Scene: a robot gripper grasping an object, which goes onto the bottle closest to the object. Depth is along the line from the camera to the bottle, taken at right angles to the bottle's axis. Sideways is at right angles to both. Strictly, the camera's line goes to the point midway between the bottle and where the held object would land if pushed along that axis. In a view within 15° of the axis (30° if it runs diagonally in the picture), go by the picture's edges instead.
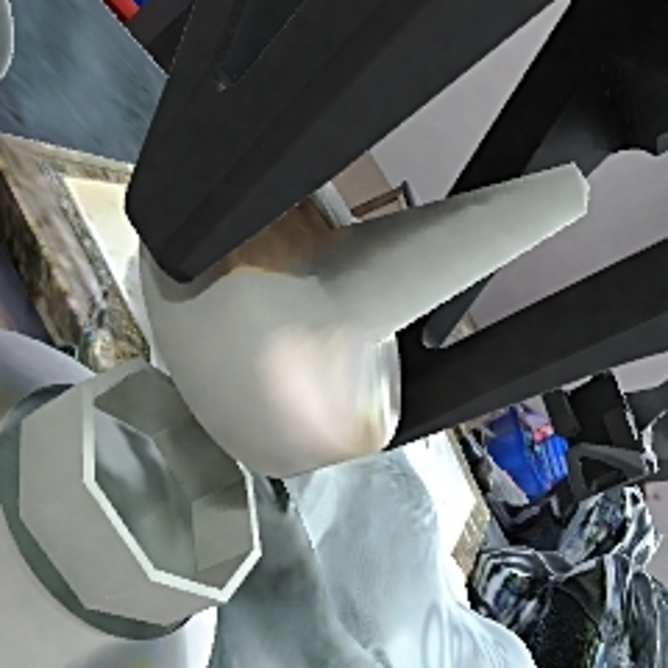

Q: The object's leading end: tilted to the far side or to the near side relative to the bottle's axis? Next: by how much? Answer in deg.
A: Far side, 6°
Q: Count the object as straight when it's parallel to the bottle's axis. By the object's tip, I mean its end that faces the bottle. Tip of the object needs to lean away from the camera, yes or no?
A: No
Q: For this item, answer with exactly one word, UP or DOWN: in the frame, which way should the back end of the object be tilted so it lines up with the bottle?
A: UP
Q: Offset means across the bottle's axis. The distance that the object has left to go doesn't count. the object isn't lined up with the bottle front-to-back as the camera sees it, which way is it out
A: back, away from the camera
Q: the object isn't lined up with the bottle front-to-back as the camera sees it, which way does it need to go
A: forward, toward the camera
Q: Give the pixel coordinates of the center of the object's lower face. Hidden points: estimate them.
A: [245, 337]
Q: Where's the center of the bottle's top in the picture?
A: [182, 477]
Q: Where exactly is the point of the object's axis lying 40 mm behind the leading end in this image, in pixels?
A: [571, 192]
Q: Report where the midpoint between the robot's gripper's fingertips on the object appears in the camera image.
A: [270, 352]
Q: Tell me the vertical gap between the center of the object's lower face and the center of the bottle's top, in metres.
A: 0.010 m
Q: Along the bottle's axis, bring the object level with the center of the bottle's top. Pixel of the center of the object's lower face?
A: [185, 373]
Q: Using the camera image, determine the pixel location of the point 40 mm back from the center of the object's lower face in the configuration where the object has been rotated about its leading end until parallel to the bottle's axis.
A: [558, 148]
